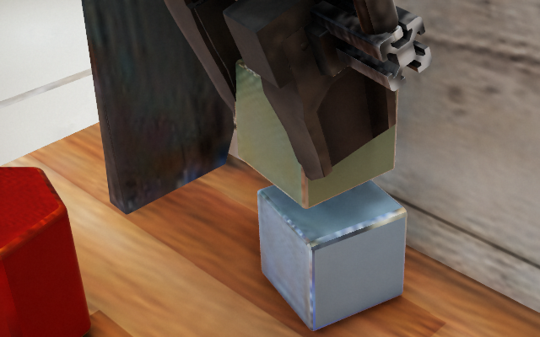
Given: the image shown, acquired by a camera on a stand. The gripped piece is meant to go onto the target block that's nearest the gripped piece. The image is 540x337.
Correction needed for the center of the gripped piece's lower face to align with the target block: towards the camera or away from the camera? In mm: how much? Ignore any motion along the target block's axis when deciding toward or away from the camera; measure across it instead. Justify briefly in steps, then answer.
Leading end at (315, 163), target block at (330, 198)
Gap along the axis ≈ 9.9 mm
Pushed straight on, it lands at (316, 194)
Its miss has a component of 4.0 px away from the camera
Scale that way ≈ 2.17 px/mm
Offset = 4.0 / 2.17 = 1.8 mm
Answer: Towards, 1.8 mm

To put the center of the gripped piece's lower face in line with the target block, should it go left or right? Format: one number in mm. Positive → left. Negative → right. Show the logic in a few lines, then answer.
Leading end at (315, 163), target block at (330, 198)
Gap along the axis ≈ 9.9 mm
Pushed straight on, it lands at (316, 194)
Its miss has a component of 14.1 px left
Scale that way ≈ 3.78 px/mm
Offset = 14.1 / 3.78 = 3.7 mm
Answer: -3.7

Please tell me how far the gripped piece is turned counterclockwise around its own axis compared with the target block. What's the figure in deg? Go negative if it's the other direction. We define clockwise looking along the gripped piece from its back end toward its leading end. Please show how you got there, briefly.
Across its leading end, its midline runs from (269, 183) to (359, 144)
Matched to the target block, that would run from (265, 180) to (363, 147)
So it's rolled about 7° counterclockwise
Answer: +7

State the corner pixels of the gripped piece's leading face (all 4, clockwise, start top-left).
(237, 157), (325, 122), (397, 169), (304, 211)

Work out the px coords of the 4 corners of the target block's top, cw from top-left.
(255, 188), (347, 157), (409, 209), (310, 246)

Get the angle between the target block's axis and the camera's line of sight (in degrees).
55°

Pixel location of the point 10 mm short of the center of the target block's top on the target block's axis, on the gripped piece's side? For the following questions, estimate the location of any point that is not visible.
(330, 166)

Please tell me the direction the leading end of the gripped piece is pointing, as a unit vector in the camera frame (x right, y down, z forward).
[0.04, 0.83, 0.55]

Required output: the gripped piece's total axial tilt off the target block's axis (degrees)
1°
